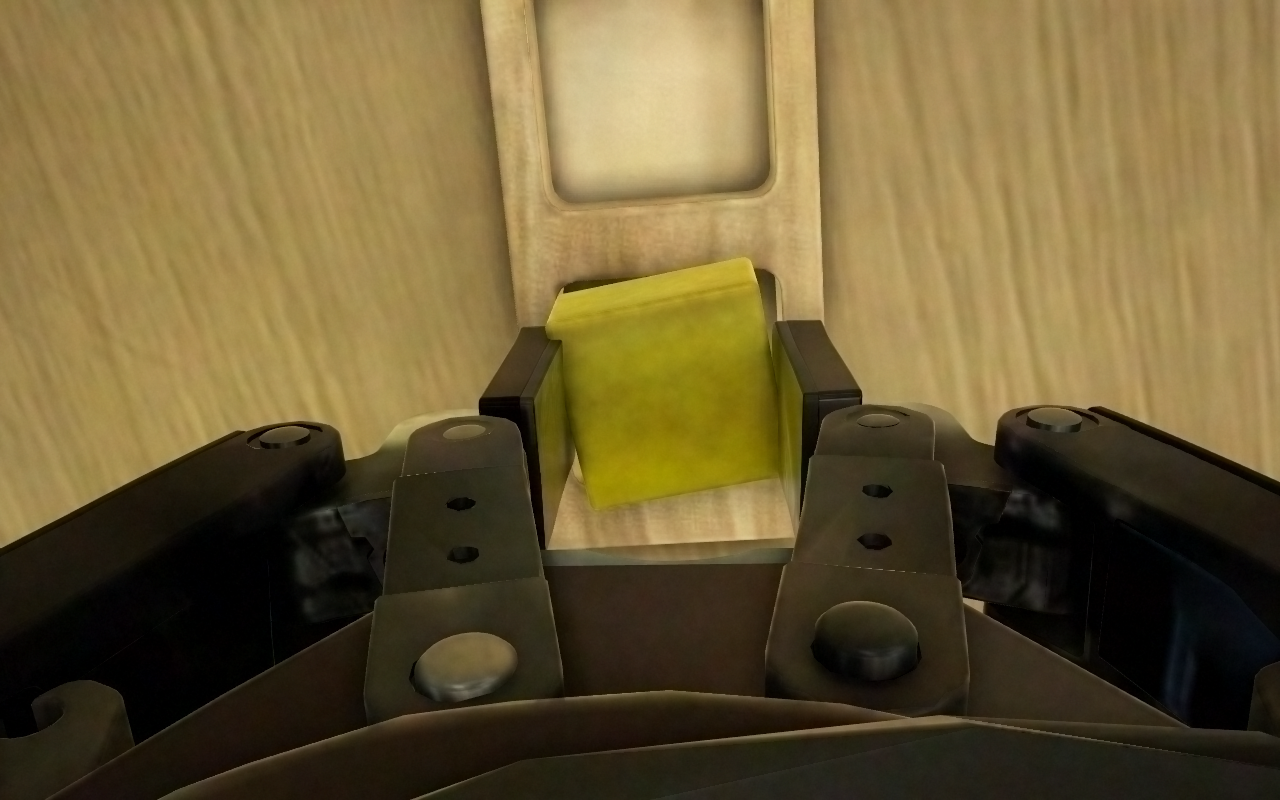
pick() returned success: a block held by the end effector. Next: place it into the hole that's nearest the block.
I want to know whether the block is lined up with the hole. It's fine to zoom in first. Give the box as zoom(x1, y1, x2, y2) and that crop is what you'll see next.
zoom(350, 60, 900, 610)
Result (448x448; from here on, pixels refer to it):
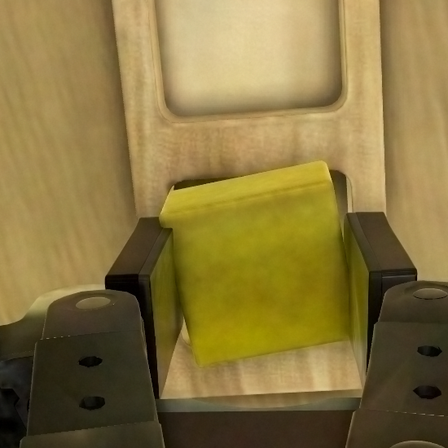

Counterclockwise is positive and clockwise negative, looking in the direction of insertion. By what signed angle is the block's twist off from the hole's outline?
+8°

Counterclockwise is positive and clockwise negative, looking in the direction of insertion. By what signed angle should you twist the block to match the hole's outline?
-8°

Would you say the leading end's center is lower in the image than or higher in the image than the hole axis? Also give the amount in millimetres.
7.2 mm higher

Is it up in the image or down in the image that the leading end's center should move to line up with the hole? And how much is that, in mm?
7.2 mm down

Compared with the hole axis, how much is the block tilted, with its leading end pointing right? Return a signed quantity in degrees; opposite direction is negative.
0

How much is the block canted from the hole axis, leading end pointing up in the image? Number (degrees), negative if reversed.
4

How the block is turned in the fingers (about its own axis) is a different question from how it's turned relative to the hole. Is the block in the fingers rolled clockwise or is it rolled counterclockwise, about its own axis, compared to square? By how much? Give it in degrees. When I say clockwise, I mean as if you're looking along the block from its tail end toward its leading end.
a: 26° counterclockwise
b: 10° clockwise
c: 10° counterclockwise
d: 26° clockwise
c
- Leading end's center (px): (261, 248)
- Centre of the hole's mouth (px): (264, 262)
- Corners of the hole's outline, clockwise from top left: (165, 180), (353, 168), (359, 339), (181, 349)
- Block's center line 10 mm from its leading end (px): (261, 265)
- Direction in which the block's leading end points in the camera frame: [0.03, -0.35, 0.94]
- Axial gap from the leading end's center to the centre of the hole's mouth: 15.6 mm
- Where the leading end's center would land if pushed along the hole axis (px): (262, 230)
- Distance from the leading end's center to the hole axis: 7.2 mm
